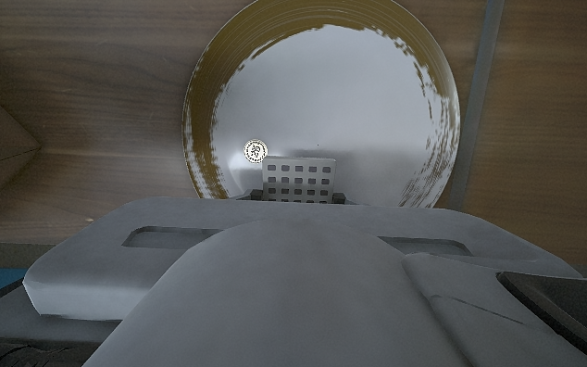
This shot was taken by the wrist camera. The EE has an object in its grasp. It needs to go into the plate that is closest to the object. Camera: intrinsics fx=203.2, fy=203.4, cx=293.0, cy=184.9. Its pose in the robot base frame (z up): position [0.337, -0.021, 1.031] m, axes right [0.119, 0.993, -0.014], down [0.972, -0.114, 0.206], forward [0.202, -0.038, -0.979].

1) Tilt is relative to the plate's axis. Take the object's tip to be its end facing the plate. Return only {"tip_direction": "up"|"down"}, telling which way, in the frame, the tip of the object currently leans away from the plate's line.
{"tip_direction": "up"}

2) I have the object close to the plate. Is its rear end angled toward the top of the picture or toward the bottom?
Bottom

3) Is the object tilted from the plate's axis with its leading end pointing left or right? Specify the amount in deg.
Right, 1.0°

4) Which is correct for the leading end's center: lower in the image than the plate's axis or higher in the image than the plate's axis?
Lower

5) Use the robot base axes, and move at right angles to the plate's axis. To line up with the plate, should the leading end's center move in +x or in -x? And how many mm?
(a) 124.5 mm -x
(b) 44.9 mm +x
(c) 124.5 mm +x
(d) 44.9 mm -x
d

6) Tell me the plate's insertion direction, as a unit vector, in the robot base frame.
[0.00, 0.00, -1.00]

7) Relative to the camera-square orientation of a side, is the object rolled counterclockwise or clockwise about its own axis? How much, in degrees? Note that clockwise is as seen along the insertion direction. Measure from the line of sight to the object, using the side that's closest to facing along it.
Clockwise, 1.0°

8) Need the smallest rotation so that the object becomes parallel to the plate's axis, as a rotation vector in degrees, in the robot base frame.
[-3, -13, 0]

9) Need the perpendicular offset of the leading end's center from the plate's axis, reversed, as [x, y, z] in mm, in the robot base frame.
[-44.9, 26.2, 0.0]

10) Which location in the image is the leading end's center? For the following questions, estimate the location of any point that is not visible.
(297, 200)

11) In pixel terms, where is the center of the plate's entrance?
(319, 145)

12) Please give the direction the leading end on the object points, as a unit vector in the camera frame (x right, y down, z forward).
[0.03, -0.43, 0.90]

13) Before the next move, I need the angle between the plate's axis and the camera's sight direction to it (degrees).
6.4°

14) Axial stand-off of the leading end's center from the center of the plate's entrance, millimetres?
Hard to tell from nearly end-on: probably 8 to 29 mm. A look from the side would settle it.

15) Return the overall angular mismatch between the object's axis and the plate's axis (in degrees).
13.4°

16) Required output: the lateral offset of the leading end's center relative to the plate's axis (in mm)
52.0 mm
